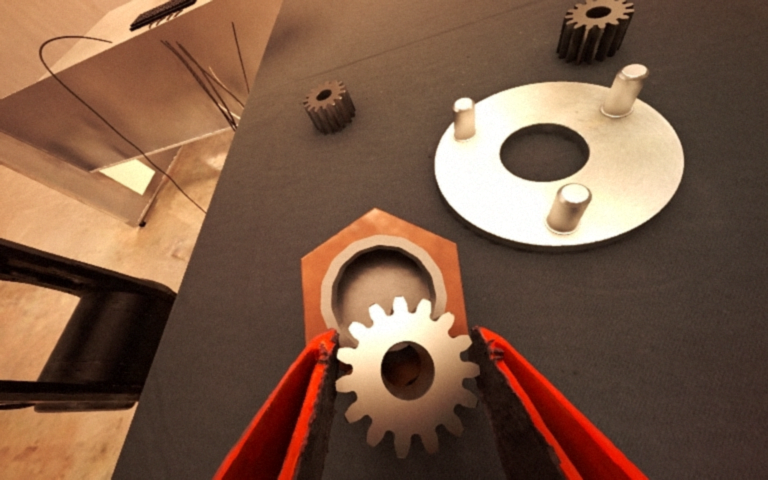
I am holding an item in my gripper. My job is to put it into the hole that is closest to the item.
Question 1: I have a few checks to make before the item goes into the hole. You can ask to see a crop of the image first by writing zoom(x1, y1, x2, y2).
zoom(210, 130, 560, 480)
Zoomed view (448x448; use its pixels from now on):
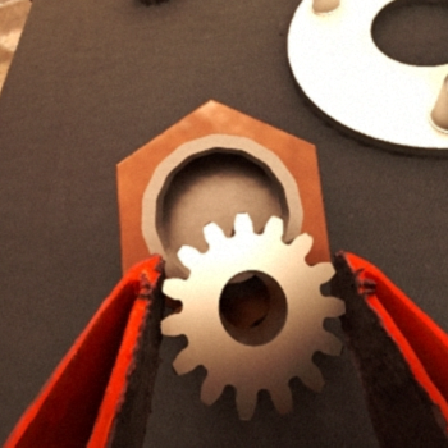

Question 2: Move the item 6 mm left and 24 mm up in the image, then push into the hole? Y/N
No. Swing the item's rear end 13 degrees down in the image, pivoting on its leading end. Then make that move, and slide it straight in.
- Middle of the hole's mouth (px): (222, 214)
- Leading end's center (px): (244, 299)
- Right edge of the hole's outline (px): (289, 213)
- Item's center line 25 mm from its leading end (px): (252, 306)
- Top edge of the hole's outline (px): (222, 146)
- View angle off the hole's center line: 4 degrees

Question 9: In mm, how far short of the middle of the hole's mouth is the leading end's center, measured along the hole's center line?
Hard to tell when looking along the axis: roughly 0 to 11 mm. A side view would settle it.
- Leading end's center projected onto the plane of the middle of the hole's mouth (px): (242, 293)
